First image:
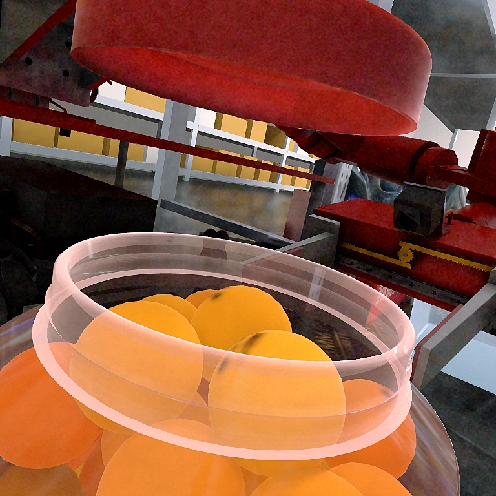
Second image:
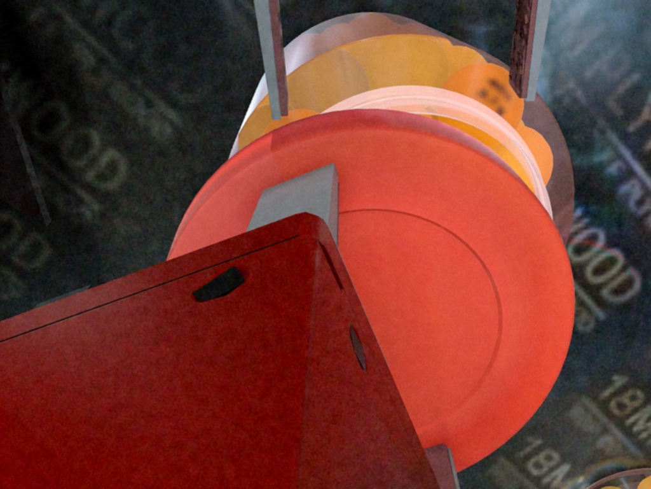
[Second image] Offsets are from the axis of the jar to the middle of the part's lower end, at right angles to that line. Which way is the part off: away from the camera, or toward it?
toward

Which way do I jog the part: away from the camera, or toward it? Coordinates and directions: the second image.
away

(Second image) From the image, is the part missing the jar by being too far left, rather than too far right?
Yes

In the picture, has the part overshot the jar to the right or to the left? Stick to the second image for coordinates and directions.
It has overshot to the left.

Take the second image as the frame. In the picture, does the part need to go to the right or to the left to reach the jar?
It needs to go to the right.
